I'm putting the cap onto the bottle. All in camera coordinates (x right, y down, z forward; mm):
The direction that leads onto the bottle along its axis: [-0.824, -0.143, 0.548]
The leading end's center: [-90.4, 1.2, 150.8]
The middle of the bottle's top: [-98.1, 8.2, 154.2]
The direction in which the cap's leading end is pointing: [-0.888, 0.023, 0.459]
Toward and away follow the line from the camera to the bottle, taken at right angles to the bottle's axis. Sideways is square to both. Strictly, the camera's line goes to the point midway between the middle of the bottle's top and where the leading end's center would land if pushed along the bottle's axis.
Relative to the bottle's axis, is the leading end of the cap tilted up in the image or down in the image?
down

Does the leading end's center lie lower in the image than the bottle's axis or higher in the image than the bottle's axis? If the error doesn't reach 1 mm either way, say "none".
higher

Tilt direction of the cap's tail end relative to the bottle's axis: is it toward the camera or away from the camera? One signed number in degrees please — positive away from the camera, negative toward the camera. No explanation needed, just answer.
3
